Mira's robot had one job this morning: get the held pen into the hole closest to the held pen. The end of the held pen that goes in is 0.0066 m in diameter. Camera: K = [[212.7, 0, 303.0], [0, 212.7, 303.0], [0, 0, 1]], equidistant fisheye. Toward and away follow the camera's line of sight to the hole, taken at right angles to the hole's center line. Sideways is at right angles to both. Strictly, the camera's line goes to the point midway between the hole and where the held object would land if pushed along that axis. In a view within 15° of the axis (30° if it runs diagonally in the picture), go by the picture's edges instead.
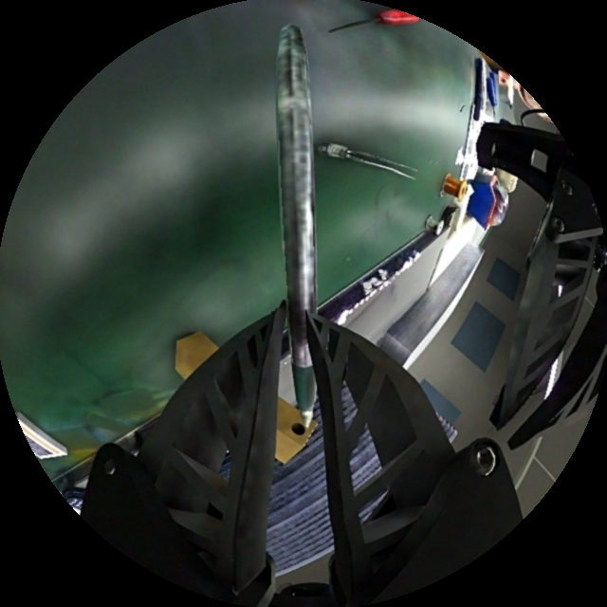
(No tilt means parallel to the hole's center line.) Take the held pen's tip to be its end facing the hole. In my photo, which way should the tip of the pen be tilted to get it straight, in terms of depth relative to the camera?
Toward the camera
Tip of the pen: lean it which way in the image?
Left
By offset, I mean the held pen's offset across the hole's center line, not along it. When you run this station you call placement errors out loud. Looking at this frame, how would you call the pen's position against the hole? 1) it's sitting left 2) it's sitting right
2
